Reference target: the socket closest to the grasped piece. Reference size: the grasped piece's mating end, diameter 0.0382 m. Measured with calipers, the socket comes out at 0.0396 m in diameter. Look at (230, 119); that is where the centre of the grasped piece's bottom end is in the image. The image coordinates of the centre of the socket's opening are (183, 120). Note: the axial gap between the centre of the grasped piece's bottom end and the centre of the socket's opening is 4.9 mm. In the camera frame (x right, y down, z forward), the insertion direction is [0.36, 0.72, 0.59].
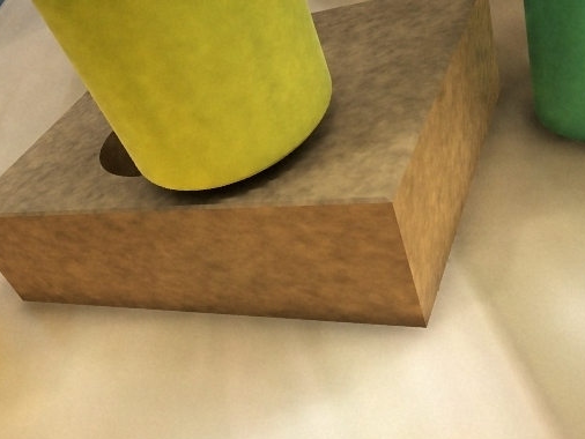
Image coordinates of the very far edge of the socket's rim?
(171, 89)
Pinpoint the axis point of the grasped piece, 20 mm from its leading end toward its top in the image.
(184, 21)
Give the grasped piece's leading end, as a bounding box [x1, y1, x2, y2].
[137, 55, 333, 193]
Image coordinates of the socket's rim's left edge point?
(99, 159)
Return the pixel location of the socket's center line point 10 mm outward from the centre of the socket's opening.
(163, 78)
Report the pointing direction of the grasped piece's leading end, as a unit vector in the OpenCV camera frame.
[0.37, 0.62, 0.69]
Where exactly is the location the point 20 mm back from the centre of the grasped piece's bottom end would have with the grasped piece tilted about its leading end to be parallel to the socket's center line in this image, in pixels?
(186, 13)
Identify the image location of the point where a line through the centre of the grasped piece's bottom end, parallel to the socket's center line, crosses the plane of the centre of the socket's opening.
(240, 142)
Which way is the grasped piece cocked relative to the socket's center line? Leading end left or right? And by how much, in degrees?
right, 2 deg
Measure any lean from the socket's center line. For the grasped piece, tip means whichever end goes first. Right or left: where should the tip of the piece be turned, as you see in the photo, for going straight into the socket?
left
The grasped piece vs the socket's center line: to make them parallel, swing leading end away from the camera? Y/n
no
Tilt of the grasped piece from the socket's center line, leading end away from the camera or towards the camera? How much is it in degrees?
away, 7 deg
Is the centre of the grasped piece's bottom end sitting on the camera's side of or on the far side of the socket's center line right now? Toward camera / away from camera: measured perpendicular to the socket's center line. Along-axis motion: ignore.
camera's side
